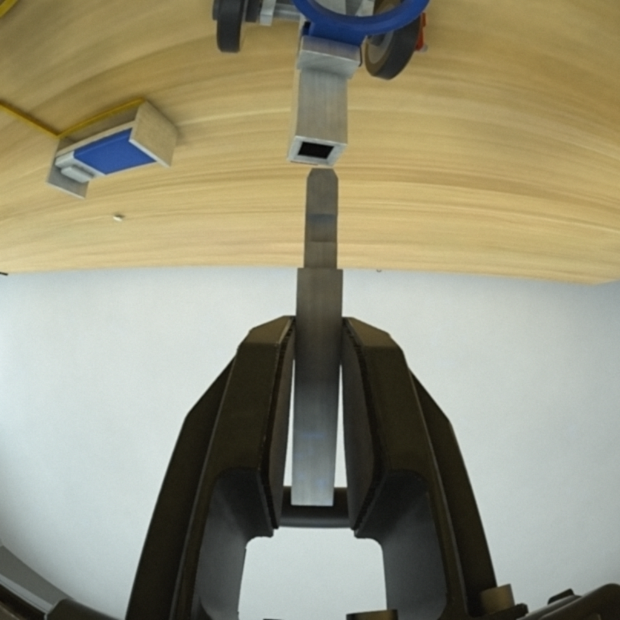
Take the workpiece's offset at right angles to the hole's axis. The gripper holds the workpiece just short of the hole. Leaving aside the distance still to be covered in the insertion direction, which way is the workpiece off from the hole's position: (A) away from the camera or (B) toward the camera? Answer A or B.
A
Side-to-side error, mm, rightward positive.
2 mm
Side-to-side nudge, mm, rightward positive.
-2 mm
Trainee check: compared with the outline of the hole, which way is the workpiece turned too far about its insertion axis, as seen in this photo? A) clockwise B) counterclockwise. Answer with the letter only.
B
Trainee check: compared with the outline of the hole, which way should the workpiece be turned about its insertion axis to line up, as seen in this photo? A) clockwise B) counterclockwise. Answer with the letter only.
A
